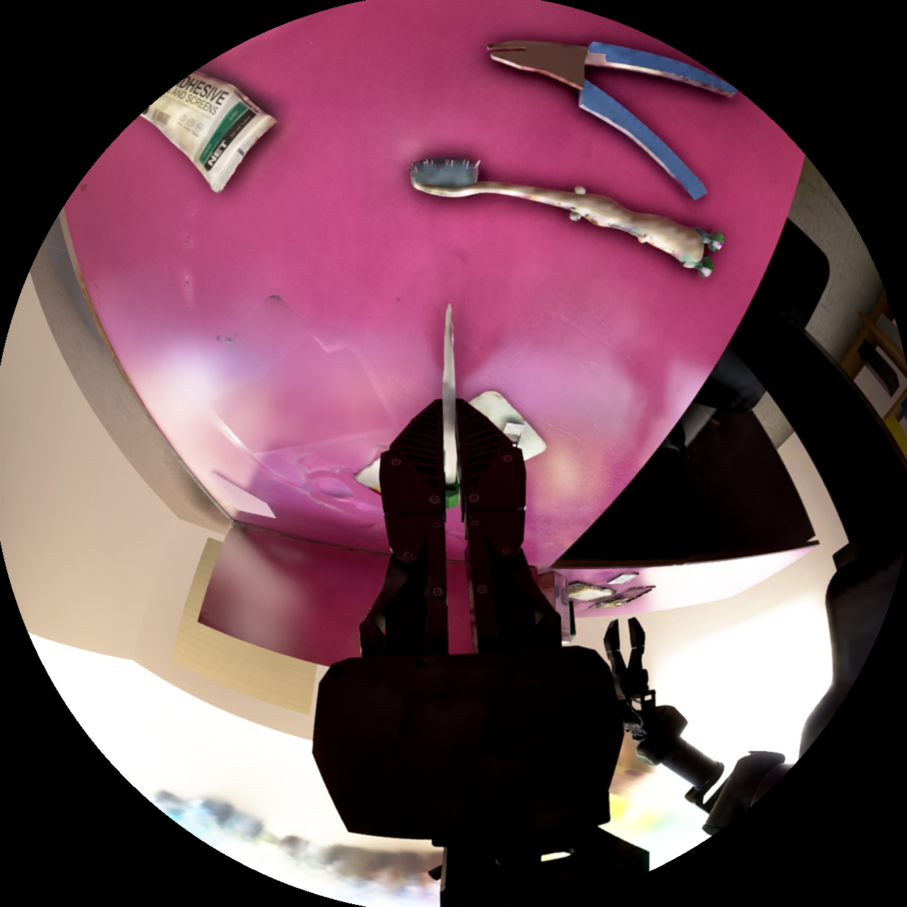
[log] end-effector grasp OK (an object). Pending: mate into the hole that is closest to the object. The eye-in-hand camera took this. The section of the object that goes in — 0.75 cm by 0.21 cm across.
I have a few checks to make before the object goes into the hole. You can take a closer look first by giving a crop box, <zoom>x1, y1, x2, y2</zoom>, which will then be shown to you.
<zoom>410, 420, 510, 520</zoom>
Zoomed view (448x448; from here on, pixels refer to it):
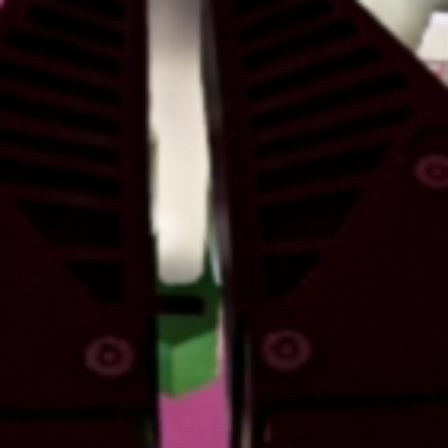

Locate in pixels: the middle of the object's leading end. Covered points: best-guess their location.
(179, 278)

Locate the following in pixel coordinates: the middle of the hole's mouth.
(176, 304)

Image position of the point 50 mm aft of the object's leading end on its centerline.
(178, 73)

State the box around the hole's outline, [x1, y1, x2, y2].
[147, 293, 204, 315]

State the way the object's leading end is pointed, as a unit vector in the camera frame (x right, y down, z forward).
[-0.01, 0.64, 0.77]

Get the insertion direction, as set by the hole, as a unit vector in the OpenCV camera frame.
[-0.01, 0.64, 0.77]

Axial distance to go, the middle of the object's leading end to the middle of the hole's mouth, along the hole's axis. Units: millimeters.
1.5 mm

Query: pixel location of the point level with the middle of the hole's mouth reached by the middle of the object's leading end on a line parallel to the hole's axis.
(179, 283)

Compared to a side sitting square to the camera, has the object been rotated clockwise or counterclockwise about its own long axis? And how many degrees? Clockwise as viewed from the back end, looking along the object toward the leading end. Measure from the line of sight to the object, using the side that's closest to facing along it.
counterclockwise, 4°

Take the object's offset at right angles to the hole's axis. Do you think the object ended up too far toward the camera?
No

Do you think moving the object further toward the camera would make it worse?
No
